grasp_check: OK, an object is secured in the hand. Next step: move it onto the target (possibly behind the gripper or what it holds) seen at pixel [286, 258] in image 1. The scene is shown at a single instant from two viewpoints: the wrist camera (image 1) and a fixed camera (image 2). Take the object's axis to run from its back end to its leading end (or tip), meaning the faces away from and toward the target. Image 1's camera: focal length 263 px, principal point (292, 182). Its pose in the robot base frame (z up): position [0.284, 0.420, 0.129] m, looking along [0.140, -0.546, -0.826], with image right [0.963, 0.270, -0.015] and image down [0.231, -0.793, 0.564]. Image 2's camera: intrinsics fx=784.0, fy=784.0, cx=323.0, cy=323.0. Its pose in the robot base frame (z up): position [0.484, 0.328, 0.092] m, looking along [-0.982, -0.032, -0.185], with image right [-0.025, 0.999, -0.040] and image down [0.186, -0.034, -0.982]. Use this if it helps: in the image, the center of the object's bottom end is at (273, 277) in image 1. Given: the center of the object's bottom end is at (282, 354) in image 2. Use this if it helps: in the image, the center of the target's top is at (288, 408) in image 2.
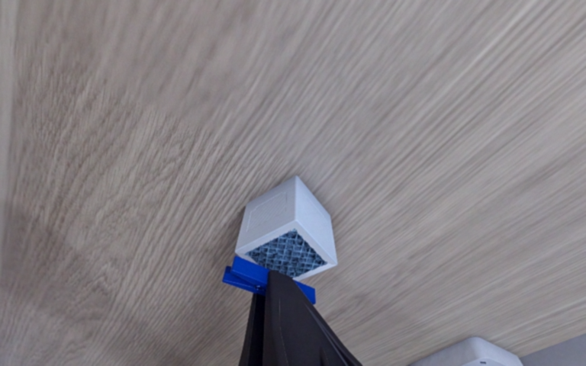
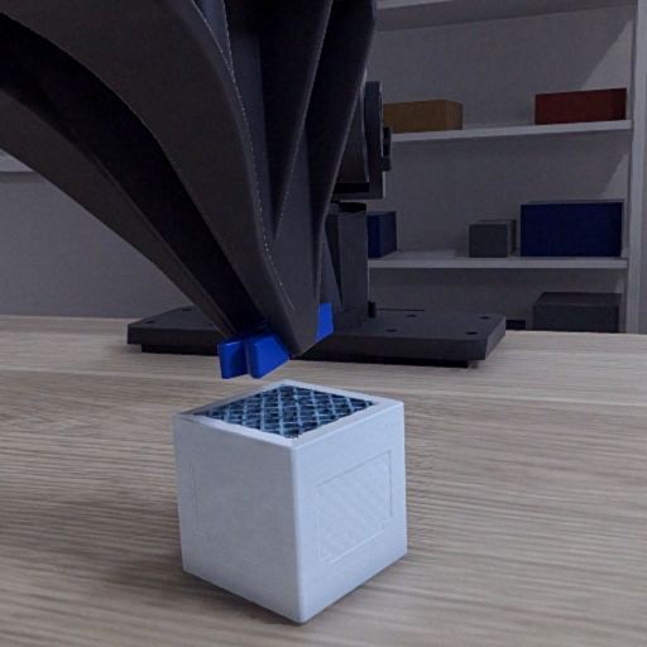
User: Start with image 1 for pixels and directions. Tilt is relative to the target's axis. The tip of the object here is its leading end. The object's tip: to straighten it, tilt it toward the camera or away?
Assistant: Away, by 3°.
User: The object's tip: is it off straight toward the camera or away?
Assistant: Toward, by 3°.
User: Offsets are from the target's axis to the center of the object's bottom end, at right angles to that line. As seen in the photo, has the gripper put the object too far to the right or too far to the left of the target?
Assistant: It has put it too far to the left.
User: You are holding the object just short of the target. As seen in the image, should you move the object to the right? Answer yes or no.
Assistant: Yes
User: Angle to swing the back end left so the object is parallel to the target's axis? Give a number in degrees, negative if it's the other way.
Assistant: 0
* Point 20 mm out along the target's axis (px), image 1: (285, 293)
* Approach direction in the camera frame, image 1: [0.01, -0.56, 0.83]
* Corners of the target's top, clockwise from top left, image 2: (167, 416), (285, 378), (406, 401), (292, 449)
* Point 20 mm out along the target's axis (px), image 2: (284, 324)
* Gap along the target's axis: 11.6 mm
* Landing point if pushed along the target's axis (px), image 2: (284, 401)
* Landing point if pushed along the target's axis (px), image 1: (274, 257)
